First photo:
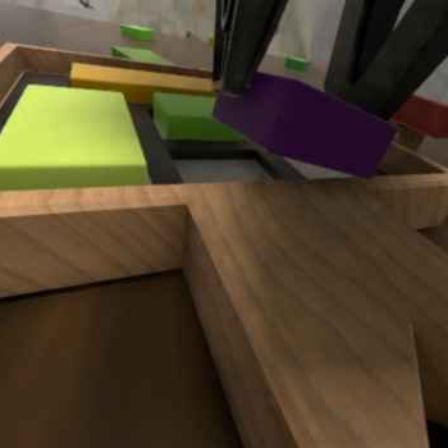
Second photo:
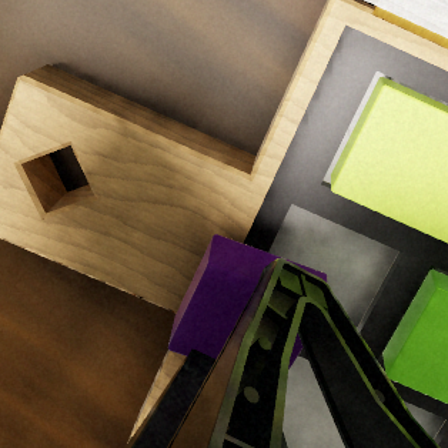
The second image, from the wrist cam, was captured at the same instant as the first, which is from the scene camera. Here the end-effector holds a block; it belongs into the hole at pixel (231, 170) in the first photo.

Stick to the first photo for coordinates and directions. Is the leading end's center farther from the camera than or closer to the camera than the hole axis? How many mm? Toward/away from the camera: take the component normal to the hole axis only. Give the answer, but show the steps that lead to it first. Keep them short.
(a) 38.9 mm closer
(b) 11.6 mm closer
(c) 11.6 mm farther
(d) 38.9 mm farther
The first photo: leading end at (287, 147), hole at (231, 170)
The second photo: leading end at (249, 295), hole at (321, 279)
Let g be the gap along the axis, d the offset away from the first photo's camera, and s the offset to the right in the first photo
s ≈ 12.2 mm
In the first photo it looks 7.0 mm out along the axis: 0.91 g + 0.42 d - 0.04 s = 7.0
In the second photo it looks -16.6 mm across the axis (right is positive): 0.57 d - 0.82 s = -16.6
Solving: g = 13.6 mm, d = -11.6 mm
Answer: b
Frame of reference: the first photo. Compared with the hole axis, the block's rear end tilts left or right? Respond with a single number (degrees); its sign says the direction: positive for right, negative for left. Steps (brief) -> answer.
Leading end at (287, 147)
10 mm back along its center line: (305, 100)
If it were straight, that would be at (300, 99)
The difference has a component of 6.4 px right
At about 4.96 px/mm, that's 6.4 / 4.96 = 1.3 mm
Its rear end leans asin(1.3 / 10) = 7° that way, so its leading end points left
Answer: +7
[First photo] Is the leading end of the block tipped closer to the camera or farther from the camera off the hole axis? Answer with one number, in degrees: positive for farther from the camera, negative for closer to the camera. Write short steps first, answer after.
If it were straight, the block would be seen about 72° from end-on
It's seen about 84° from end-on
Its rear end leans 84 - 72 = 12° farther from the camera, so its leading end points closer to the camera
Answer: -12
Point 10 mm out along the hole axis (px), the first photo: (237, 135)
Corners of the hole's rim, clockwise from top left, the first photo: (166, 148), (255, 149), (303, 195), (193, 203)
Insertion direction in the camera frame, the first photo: [-0.18, 0.79, 0.59]
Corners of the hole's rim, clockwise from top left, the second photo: (291, 203), (404, 252), (350, 350), (242, 304)
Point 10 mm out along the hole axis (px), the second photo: (321, 298)
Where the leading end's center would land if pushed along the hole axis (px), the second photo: (254, 269)
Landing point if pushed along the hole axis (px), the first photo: (272, 200)
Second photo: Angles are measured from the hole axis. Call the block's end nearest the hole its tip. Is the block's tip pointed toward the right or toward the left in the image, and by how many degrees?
Toward the left, 2°
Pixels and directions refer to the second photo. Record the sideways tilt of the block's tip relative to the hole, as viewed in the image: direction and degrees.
Left, 2°
